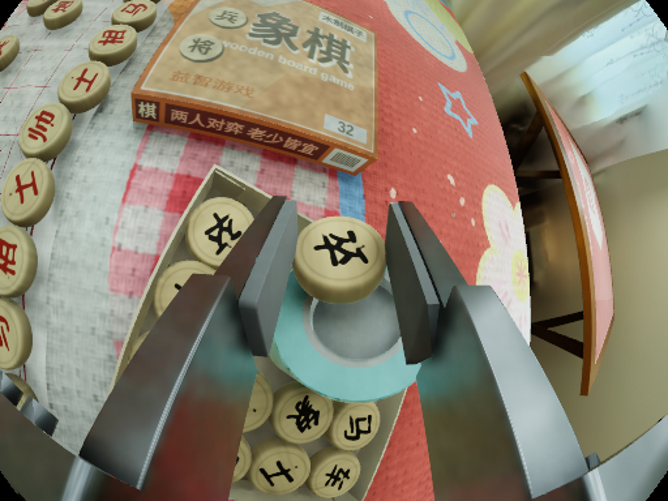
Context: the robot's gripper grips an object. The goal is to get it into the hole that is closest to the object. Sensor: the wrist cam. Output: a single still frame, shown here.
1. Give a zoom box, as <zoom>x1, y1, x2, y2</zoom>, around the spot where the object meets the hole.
<zoom>220, 150, 480, 410</zoom>
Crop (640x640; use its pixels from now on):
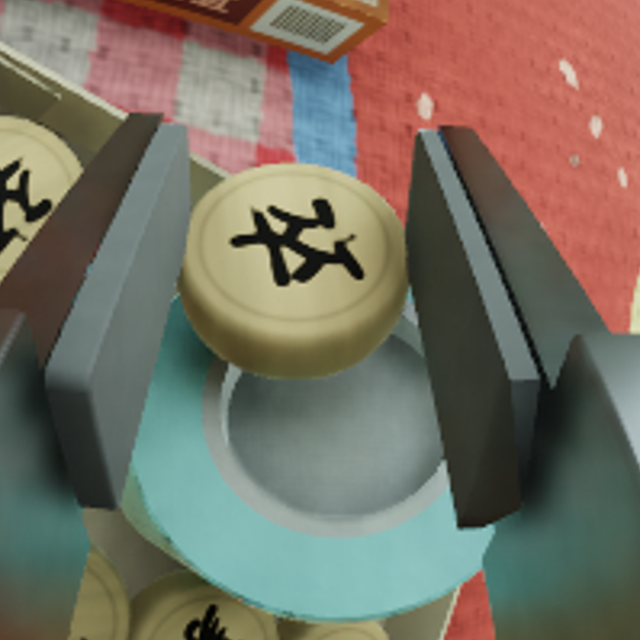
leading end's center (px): [291, 293]
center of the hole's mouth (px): [339, 401]
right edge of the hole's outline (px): [456, 397]
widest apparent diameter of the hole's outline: 236 px
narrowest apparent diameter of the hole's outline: 219 px
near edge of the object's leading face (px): [292, 386]
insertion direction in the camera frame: [0.05, 0.55, 0.83]
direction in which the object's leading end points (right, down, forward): [-0.02, 0.63, 0.78]
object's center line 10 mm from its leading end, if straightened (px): [288, 250]
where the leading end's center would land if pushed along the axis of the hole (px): [293, 314]
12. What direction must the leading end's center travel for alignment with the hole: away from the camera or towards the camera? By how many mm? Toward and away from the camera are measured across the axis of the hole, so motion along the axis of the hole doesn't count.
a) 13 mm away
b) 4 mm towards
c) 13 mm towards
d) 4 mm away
c
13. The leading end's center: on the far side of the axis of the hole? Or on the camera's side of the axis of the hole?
far side
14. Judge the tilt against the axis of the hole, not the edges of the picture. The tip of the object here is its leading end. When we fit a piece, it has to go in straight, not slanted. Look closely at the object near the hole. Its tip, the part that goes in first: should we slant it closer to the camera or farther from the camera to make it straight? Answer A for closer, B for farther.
B
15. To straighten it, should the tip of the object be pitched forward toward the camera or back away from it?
The tip should be pitched back away from the camera.
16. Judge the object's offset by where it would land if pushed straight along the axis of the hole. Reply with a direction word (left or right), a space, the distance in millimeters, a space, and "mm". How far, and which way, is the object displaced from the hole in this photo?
left 6 mm
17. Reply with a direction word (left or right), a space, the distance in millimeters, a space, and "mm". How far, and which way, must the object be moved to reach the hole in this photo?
right 6 mm
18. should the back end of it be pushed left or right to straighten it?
left
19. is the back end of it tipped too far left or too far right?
right
